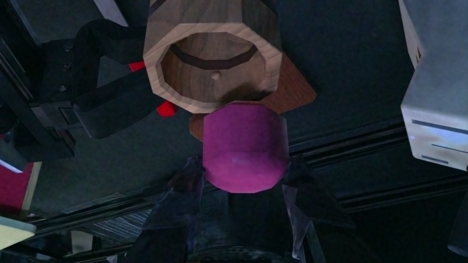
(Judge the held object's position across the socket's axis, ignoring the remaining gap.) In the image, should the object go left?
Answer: Yes

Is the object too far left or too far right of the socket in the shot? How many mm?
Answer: Right, 9.3 mm

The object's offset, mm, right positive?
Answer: 9.3 mm

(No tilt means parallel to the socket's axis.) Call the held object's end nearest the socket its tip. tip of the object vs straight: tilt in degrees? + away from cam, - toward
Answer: -4.6°

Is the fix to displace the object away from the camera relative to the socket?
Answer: No

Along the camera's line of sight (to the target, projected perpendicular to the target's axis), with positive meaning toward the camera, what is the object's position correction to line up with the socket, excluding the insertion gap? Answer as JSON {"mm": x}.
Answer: {"mm": 15.7}

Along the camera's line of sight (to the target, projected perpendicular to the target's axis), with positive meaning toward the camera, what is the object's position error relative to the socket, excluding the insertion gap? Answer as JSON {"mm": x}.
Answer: {"mm": -15.7}
